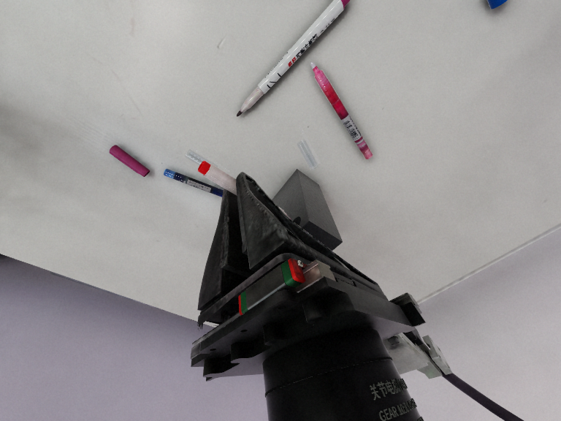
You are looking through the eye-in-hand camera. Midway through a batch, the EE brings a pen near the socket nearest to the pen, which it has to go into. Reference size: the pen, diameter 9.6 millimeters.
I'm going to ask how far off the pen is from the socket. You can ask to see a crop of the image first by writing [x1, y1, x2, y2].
[250, 180, 350, 280]
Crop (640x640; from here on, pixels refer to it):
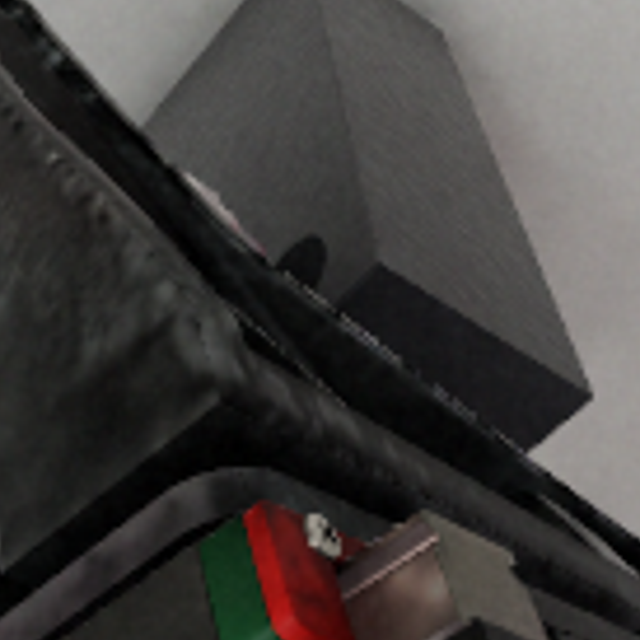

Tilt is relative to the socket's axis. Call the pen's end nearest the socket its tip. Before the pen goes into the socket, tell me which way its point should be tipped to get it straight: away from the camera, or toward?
Toward

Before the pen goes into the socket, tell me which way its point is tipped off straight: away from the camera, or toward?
Away

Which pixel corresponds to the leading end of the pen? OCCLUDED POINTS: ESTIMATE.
[259, 262]

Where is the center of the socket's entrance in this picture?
[289, 284]

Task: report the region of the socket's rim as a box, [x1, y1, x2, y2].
[255, 235, 326, 335]

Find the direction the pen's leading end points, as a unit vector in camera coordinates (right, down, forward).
[0.69, 0.44, 0.57]

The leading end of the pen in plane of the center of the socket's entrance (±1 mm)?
no

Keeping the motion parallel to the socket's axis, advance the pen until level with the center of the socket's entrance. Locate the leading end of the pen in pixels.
[292, 282]

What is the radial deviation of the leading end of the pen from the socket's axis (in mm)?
0.6
